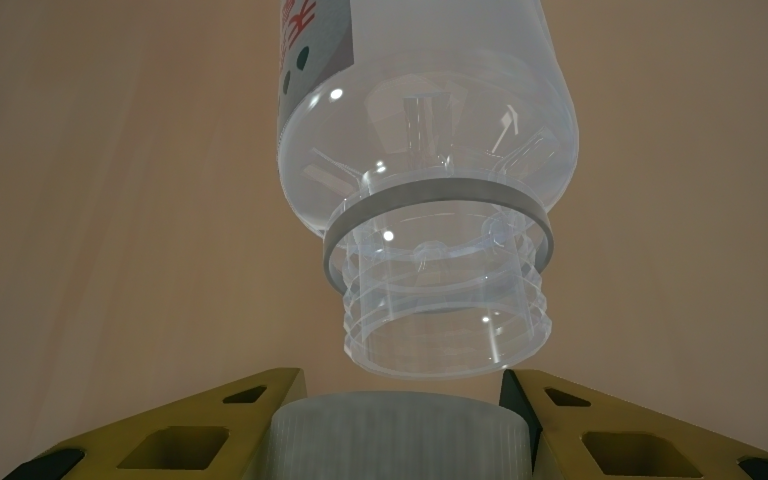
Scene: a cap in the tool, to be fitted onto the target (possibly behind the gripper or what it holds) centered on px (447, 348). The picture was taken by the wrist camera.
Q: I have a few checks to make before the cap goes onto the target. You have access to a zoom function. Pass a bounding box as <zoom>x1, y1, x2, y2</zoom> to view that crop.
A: <zoom>110, 10, 580, 480</zoom>
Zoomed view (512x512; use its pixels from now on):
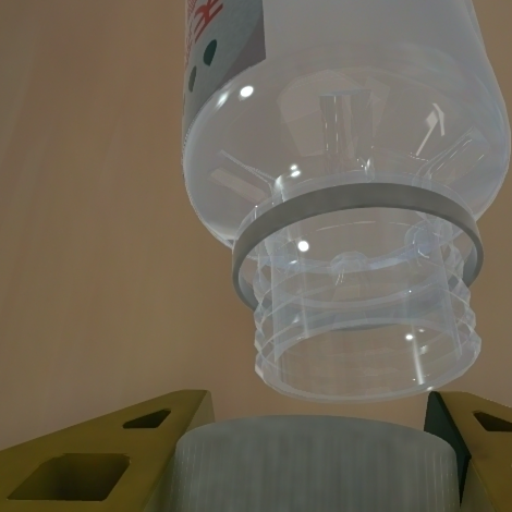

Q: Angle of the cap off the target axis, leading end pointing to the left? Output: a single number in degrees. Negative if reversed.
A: -5

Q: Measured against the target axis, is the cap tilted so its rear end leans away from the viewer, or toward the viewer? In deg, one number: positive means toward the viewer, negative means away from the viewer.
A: -1

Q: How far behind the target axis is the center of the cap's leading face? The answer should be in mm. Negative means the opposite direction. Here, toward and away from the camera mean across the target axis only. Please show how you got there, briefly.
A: Leading end at [314, 455], target at [367, 368]
Gap along the axis ≈ 9.0 mm
Pushed straight on, it lands at [310, 386]
Its miss has a component of 13.8 px away from the viewer
Scale that way ≈ 2.74 px/mm
Offset = 13.8 / 2.74 = 5.0 mm
=> 5.0

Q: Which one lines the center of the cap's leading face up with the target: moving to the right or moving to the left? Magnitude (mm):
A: Right, 7.7 mm

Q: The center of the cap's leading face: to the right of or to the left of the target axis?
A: Left

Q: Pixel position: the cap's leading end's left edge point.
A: [180, 452]

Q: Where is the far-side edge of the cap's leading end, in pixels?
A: [322, 482]

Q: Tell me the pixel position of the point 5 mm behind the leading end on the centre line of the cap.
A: [313, 496]

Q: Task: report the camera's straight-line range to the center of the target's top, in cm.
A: 8.0 cm

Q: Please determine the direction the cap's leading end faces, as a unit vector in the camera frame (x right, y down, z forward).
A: [0.04, -0.85, 0.52]

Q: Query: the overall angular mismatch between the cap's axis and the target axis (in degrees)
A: 5°
